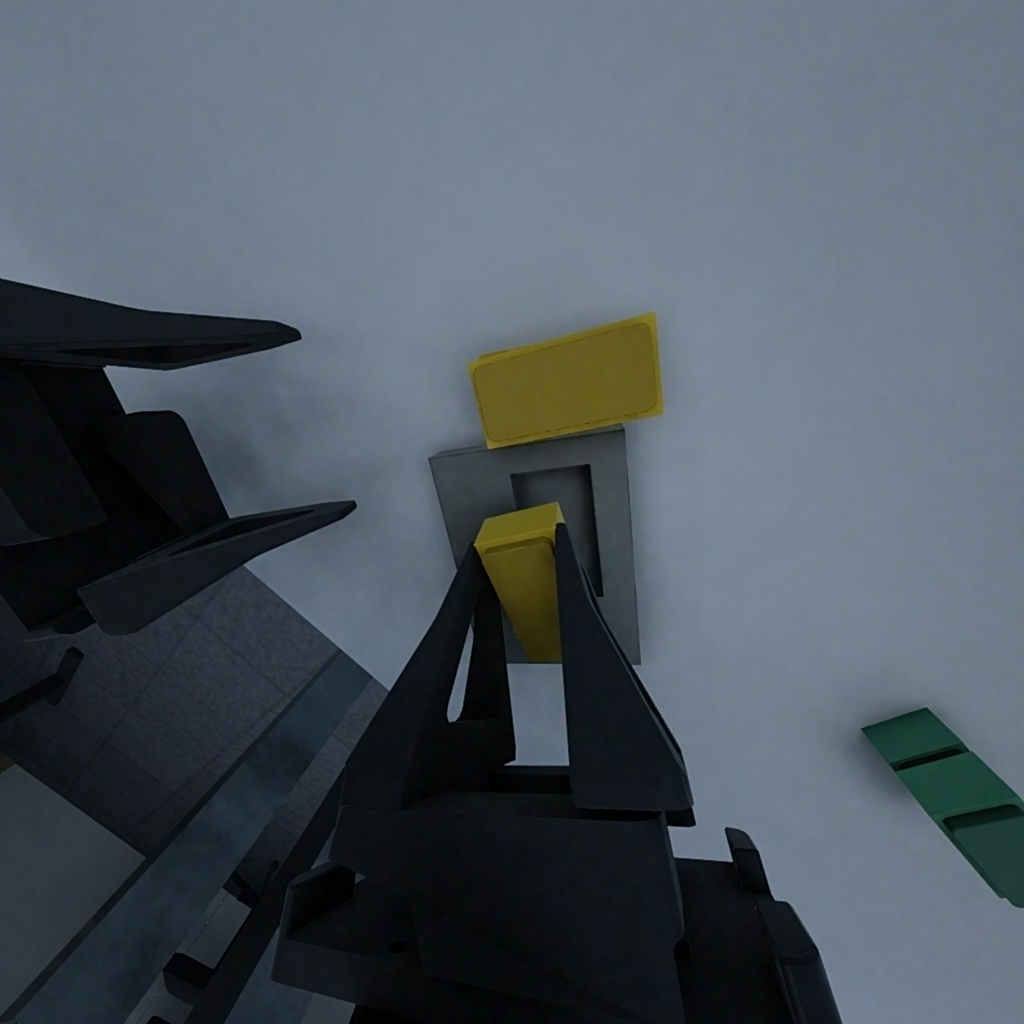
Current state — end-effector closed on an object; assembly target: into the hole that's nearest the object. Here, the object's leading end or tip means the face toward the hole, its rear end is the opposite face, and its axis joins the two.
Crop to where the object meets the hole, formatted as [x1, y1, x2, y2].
[430, 400, 690, 660]
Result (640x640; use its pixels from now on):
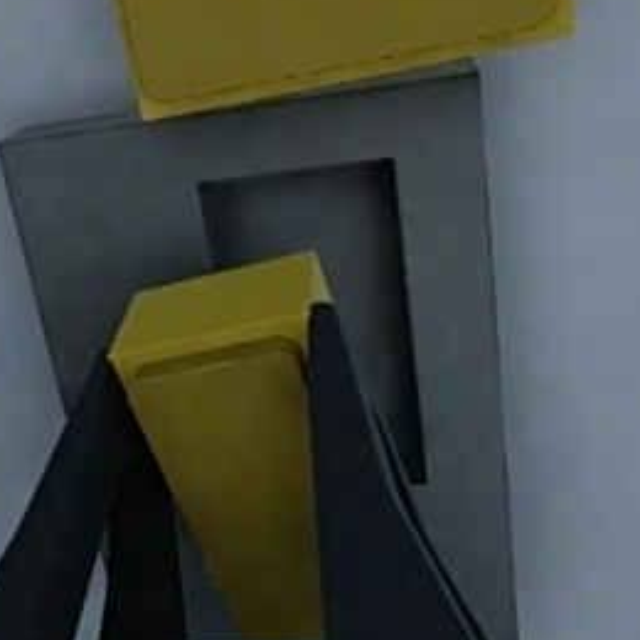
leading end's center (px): (279, 421)
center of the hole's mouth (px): (316, 339)
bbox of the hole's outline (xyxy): [196, 156, 428, 490]
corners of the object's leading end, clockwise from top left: (135, 292), (314, 249), (409, 536), (252, 556)
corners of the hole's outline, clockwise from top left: (196, 181), (393, 156), (428, 484), (252, 490)
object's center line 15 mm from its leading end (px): (272, 478)
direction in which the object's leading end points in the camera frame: [0.16, -0.49, 0.86]
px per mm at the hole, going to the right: 5.1
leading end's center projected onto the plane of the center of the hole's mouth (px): (290, 372)
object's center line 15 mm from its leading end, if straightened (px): (269, 467)
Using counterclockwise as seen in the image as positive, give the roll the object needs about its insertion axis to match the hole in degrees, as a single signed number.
-8
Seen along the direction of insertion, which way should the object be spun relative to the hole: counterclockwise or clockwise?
It should be spun clockwise.
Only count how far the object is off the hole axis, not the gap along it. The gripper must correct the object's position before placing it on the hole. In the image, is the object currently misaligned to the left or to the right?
To the left
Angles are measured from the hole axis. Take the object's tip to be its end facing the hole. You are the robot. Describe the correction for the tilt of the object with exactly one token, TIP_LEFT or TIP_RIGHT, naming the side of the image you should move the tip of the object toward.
TIP_RIGHT
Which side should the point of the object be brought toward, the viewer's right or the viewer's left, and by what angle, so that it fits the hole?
The viewer's right, 3°
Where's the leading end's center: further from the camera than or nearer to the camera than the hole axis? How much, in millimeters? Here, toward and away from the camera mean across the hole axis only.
further, 8.4 mm
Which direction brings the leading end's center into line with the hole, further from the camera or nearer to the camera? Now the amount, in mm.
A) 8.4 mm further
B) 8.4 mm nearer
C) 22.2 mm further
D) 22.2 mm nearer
B
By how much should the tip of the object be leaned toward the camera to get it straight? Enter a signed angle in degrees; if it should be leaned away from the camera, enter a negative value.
-8°
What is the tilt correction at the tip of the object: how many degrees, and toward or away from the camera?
8° away from the camera
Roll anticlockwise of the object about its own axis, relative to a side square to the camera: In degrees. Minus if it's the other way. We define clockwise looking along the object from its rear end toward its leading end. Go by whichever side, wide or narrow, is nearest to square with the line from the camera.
23
